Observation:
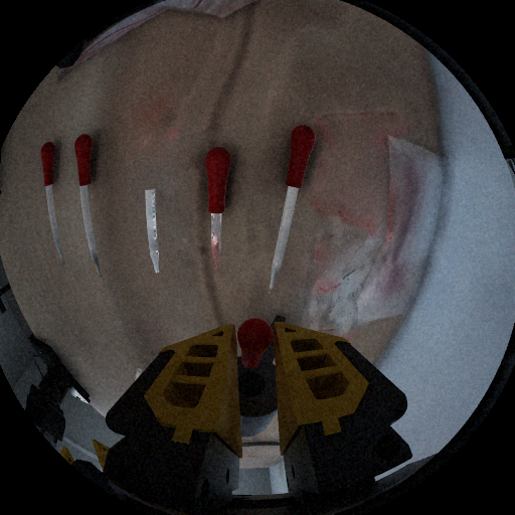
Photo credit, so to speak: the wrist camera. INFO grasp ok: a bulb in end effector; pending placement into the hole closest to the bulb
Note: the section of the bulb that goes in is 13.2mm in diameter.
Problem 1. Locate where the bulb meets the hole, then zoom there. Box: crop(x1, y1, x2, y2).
crop(170, 240, 340, 410)
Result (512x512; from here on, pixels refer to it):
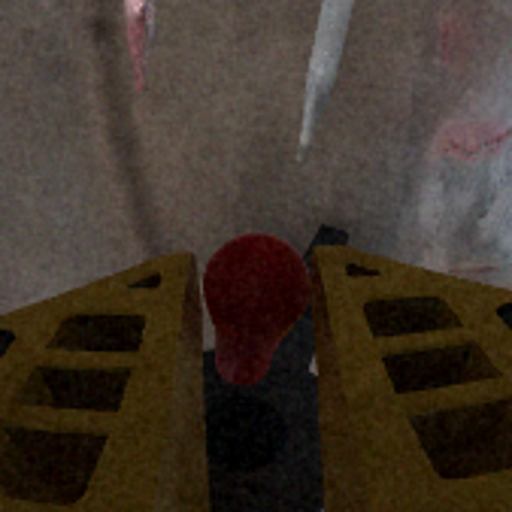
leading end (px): (242,361)
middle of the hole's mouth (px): (243,431)
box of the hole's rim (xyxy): [198, 395, 288, 469]
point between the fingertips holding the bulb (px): (254,267)
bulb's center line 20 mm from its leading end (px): (250,321)
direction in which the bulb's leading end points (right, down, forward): [-0.09, 0.77, 0.63]
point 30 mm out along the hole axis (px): (267,339)
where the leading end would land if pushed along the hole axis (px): (236,389)
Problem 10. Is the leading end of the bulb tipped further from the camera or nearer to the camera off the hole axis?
further
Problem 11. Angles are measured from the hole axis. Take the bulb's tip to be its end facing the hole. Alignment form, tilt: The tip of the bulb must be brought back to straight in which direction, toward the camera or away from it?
The tip must be brought back 17° toward the camera.
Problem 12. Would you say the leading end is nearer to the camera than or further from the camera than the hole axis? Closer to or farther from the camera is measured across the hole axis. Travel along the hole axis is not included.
further
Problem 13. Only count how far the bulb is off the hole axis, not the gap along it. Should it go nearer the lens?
Yes
